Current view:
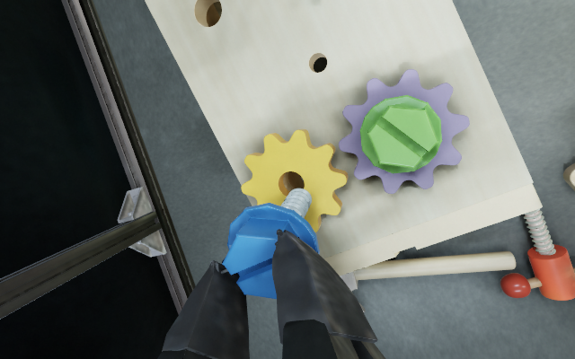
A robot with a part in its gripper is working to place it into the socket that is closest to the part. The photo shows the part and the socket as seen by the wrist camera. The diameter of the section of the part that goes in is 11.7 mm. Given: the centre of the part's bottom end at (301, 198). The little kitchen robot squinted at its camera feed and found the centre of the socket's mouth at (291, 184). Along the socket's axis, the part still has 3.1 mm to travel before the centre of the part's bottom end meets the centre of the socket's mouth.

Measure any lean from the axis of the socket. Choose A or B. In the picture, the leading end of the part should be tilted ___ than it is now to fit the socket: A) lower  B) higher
A
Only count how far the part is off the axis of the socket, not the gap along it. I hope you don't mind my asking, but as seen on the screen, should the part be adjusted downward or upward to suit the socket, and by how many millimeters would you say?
Upward, 5.6 mm
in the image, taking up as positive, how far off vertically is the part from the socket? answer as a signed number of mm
-5.6 mm
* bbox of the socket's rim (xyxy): [278, 171, 304, 197]
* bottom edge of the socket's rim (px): (291, 197)
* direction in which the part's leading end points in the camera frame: [0.26, -0.34, 0.90]
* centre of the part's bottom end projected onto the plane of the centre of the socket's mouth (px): (303, 196)
